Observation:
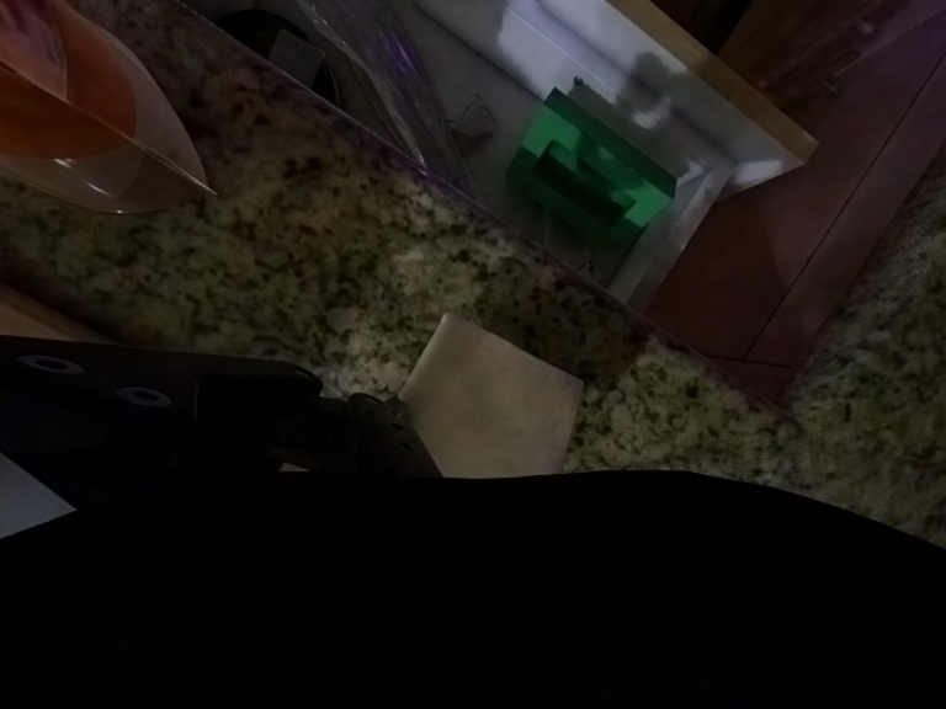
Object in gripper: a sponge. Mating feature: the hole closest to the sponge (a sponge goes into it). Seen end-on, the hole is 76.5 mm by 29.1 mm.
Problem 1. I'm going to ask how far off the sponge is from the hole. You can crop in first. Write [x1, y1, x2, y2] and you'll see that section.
[320, 20, 810, 510]
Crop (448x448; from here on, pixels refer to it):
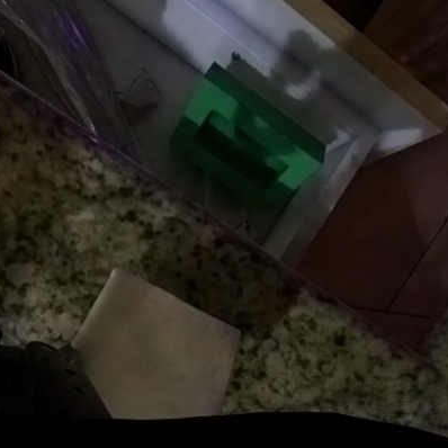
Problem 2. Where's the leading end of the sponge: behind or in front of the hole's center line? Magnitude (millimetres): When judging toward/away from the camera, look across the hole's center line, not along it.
in front, 4.1 mm
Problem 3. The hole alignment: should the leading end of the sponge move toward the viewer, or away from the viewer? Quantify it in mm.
away, 4.1 mm
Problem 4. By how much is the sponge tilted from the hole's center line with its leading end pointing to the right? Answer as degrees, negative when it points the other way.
-1
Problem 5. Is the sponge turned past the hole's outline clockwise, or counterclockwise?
counterclockwise
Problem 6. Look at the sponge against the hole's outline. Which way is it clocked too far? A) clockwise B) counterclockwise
B
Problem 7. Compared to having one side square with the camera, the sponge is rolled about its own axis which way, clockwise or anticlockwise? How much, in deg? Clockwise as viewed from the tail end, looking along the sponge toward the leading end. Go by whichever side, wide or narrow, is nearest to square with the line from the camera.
clockwise, 7°
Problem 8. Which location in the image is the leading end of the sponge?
(172, 307)
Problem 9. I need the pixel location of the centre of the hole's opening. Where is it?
(240, 152)
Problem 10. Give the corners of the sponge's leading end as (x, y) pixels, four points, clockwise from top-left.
(116, 264), (243, 328), (221, 345), (108, 288)
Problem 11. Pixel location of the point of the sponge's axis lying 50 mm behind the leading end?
(135, 395)
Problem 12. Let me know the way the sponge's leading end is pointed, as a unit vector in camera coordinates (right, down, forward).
[0.38, -0.76, 0.53]
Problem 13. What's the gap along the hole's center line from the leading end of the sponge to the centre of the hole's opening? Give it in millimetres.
164.4 mm
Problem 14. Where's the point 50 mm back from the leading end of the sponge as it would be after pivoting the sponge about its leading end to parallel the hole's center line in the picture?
(133, 395)
